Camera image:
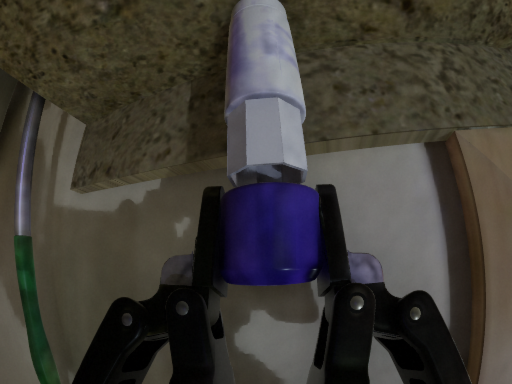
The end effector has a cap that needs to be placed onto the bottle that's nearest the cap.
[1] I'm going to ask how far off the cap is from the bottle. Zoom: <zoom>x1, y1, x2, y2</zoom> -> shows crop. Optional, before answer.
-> <zoom>160, 110, 360, 310</zoom>
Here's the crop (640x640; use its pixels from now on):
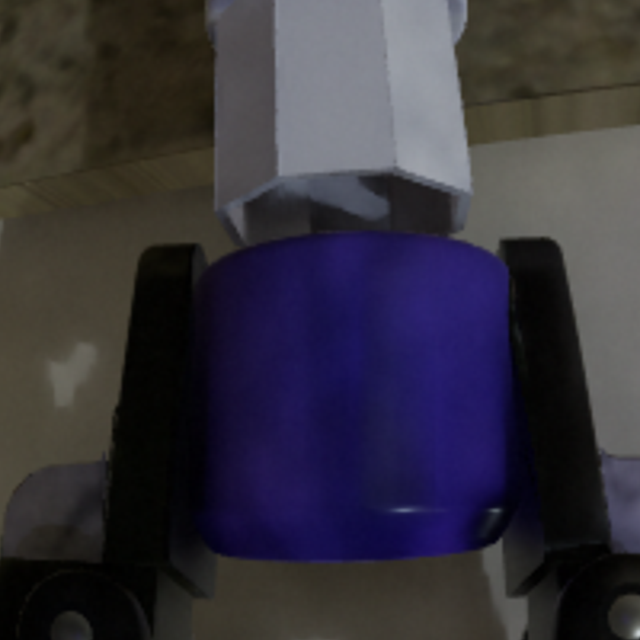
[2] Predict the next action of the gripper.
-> It's lined up and straight, so push it straight on.
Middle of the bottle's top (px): [347, 220]
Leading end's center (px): [352, 276]
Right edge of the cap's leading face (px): [507, 270]
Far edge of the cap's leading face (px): [354, 311]
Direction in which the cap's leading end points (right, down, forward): [-0.02, -0.96, 0.29]
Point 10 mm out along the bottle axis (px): [351, 302]
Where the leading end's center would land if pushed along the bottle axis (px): [349, 219]
